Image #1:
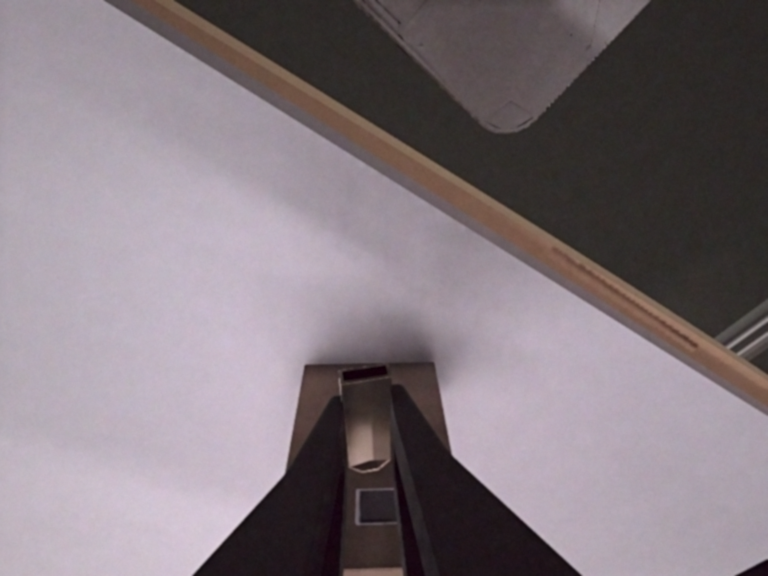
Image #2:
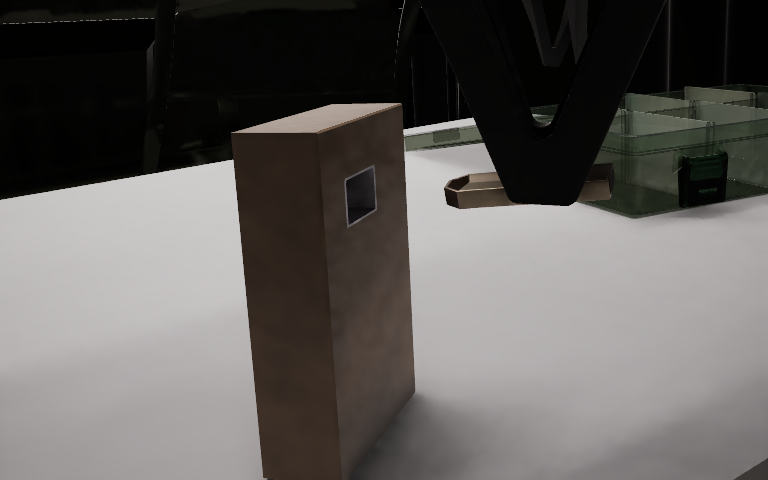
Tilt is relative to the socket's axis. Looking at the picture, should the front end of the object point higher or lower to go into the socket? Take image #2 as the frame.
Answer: higher
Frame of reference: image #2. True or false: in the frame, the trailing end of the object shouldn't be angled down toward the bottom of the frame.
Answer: False
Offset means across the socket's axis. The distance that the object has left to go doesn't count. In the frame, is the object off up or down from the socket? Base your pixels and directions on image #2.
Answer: up
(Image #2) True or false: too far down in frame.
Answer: False
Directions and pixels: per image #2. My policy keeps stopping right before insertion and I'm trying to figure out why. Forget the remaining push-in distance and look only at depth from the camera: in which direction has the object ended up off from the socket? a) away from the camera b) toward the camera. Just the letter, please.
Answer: a
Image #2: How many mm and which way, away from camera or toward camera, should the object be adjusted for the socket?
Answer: 5.3 mm toward the camera.
